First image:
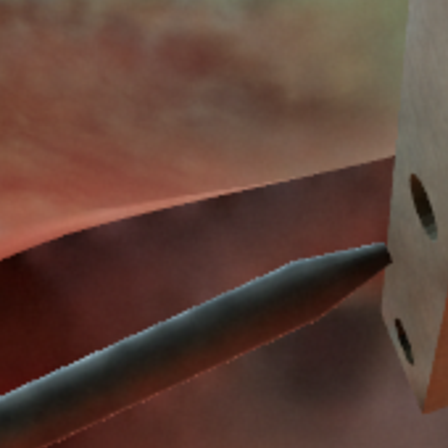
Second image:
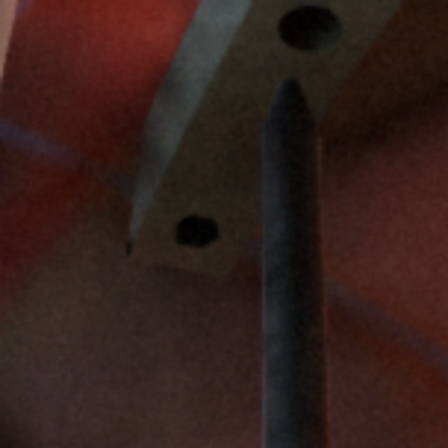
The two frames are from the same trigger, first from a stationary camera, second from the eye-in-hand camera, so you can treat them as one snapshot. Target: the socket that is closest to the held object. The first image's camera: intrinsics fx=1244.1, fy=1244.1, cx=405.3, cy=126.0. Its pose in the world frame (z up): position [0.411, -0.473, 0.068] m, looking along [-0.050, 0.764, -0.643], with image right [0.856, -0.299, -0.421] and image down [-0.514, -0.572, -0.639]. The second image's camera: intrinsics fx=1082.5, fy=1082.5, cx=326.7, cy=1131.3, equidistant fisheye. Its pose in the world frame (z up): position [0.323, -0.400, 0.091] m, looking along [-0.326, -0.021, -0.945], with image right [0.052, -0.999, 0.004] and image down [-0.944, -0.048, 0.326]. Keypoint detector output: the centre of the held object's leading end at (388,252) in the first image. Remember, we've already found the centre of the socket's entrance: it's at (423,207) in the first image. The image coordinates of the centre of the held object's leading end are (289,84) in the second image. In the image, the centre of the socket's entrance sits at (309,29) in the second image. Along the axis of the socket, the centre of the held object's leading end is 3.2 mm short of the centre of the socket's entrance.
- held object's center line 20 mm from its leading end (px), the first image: (182,345)
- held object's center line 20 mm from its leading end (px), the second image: (289,211)
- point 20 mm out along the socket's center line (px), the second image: (311,128)
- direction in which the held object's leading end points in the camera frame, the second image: [-0.01, -0.99, -0.11]
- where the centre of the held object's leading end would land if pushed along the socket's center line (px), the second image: (290,70)
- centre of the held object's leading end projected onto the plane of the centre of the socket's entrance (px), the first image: (421,241)
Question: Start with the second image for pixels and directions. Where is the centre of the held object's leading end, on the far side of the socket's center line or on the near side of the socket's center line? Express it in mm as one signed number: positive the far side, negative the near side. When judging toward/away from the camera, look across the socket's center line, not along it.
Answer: 5.7
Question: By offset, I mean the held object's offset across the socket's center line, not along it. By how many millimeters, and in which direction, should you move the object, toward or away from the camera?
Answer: 5.7 mm toward the camera
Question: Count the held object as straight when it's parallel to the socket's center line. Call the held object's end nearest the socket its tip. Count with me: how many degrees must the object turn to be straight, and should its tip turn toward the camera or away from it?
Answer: 7.6 degrees, away from the camera.
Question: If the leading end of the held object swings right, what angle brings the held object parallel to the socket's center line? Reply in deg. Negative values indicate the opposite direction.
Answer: -0.1
